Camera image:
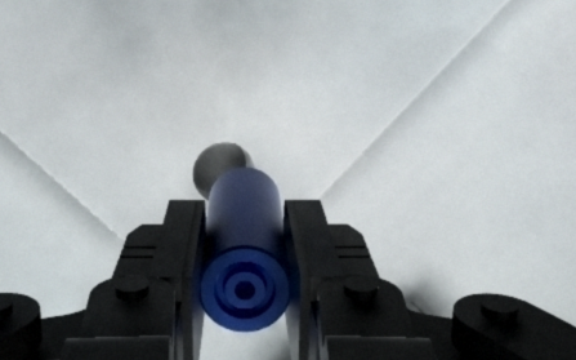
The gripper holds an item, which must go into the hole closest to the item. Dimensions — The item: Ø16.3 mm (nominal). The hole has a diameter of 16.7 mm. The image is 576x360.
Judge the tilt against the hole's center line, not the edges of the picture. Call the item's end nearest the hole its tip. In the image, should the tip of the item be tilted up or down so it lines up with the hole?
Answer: down

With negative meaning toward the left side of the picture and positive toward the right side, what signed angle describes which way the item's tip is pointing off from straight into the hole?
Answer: +10°
